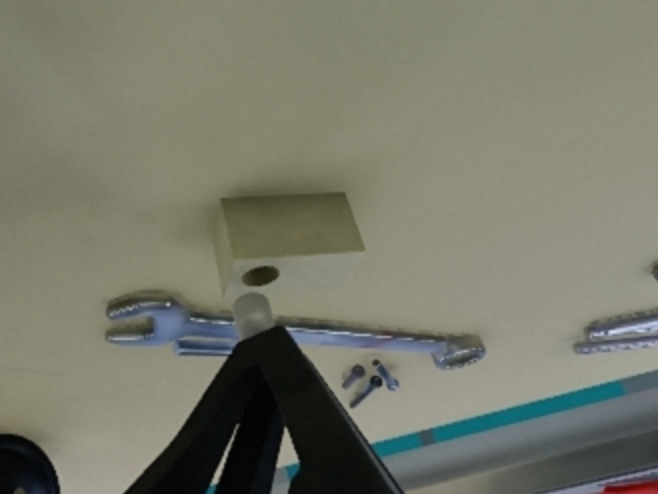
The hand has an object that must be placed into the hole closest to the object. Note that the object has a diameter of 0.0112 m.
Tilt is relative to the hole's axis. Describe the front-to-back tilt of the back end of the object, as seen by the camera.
Leaning toward the camera

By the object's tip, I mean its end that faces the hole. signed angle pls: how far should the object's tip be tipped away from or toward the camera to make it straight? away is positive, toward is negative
-21°

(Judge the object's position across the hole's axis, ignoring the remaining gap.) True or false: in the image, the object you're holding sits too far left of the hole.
True
